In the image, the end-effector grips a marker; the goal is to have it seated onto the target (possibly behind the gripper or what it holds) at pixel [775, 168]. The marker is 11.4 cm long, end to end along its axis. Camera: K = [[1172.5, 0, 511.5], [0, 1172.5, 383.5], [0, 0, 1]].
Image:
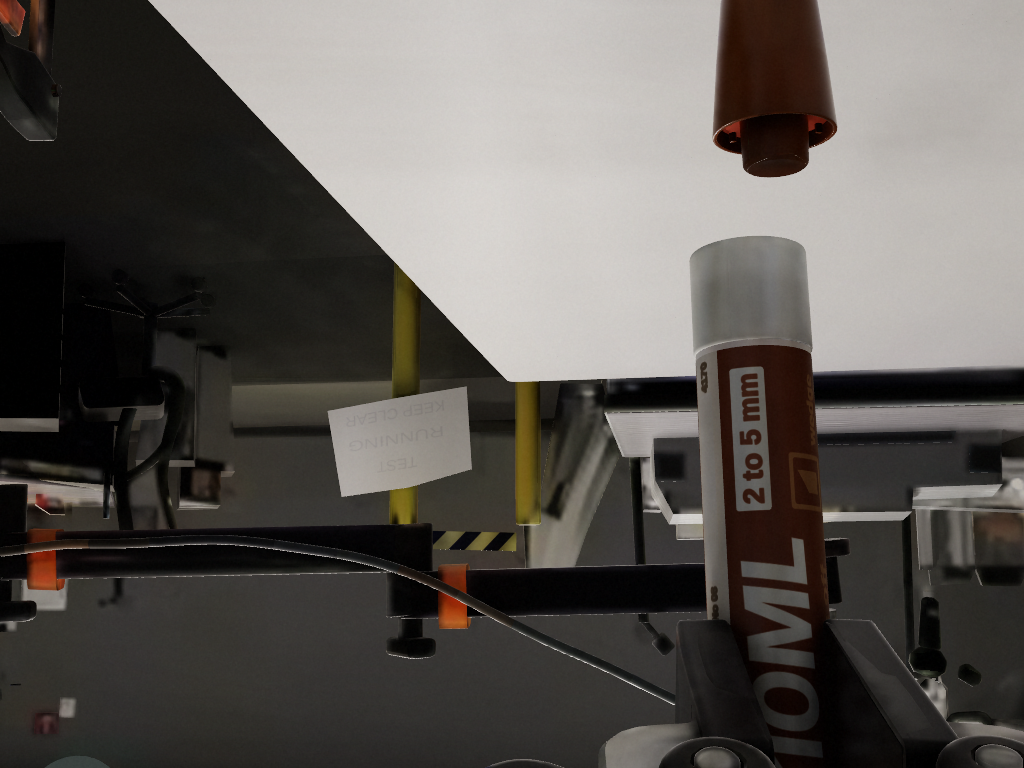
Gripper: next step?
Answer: Swing the marker's rear end 5° to the far side, pivoting on its leading end. Move the marker 5 mm right and 2 mm to the near side. Then slide it straight on.
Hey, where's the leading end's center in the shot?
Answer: [747, 255]
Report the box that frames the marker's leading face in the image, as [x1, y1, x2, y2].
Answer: [689, 234, 805, 274]
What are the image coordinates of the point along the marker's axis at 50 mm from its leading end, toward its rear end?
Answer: [765, 580]
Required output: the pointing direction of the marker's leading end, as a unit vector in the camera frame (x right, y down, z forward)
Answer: [-0.01, -0.97, 0.24]
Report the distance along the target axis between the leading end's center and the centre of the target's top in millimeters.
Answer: 13 mm
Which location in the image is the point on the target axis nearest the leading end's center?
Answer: [779, 250]
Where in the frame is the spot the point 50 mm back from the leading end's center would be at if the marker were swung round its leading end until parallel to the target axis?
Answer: [761, 581]
